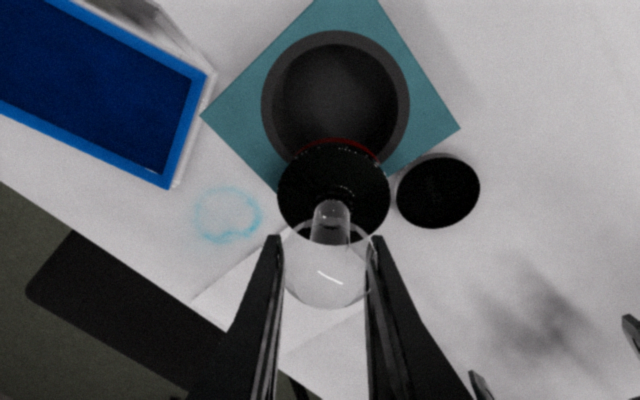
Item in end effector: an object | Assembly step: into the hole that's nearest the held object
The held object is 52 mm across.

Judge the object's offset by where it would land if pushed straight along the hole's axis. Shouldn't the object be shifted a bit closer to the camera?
Yes
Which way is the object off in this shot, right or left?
It's off to the right.
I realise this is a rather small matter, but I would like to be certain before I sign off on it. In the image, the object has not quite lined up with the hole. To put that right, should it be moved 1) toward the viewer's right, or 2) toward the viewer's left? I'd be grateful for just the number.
2
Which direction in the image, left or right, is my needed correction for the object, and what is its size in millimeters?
Left, 2.7 mm
